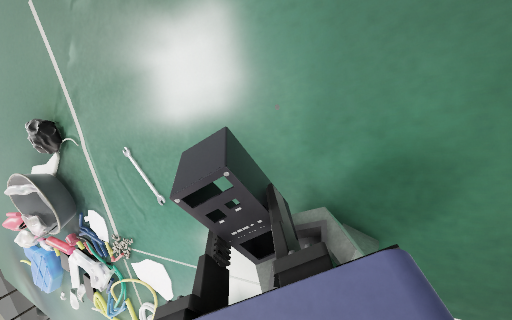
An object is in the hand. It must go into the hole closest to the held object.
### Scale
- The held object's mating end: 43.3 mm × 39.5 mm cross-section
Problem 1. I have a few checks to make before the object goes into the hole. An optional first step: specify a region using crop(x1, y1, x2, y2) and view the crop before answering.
crop(120, 80, 360, 320)
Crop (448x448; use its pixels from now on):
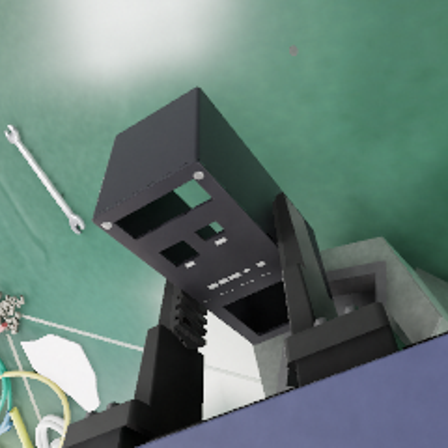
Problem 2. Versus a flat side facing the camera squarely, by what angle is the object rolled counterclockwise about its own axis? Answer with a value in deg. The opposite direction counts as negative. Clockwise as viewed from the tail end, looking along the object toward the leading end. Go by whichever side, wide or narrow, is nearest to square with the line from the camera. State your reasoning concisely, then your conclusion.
Across its leading end, its midline runs from (249, 301) to (324, 267)
Square to the camera, that would run from (256, 318) to (315, 253)
So it's rolled about 29° clockwise
Final answer: -29
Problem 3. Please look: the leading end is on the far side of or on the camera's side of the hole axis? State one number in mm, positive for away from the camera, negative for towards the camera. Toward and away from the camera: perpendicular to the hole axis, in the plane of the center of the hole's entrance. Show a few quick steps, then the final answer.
Leading end at (286, 284), hole at (331, 328)
Gap along the axis ≈ 19.4 mm
Pushed straight in, it lands at (310, 303)
Its miss has a component of 31.7 px away from the camera
Scale that way ≈ 1.74 px/mm
Offset = 31.7 / 1.74 = 18.2 mm
Final answer: 18.2
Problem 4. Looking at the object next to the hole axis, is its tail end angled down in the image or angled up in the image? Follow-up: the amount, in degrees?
4 degrees up
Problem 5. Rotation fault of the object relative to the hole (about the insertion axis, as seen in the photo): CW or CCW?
CCW
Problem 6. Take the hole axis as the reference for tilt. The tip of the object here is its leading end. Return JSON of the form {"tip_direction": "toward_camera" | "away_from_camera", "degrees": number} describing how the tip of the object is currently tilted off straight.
{"tip_direction": "away_from_camera", "degrees": 7}
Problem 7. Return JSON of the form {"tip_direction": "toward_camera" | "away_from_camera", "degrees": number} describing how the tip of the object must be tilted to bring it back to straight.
{"tip_direction": "toward_camera", "degrees": 7}
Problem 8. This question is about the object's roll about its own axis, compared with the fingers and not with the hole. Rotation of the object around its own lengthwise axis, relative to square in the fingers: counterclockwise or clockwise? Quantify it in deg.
0 degrees
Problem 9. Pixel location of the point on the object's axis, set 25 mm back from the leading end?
(258, 257)
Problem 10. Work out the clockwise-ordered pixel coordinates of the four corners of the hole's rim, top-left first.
(299, 286), (375, 272), (376, 384), (286, 386)
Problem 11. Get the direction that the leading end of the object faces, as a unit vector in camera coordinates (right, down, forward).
[0.51, 0.65, 0.56]
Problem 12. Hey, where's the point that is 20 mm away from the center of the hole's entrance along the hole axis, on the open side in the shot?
(305, 308)
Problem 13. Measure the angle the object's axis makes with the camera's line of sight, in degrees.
40
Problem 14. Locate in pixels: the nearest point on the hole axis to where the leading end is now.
(306, 309)
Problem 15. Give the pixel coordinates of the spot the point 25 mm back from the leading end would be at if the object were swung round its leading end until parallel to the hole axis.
(251, 257)
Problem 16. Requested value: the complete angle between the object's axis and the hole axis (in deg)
9
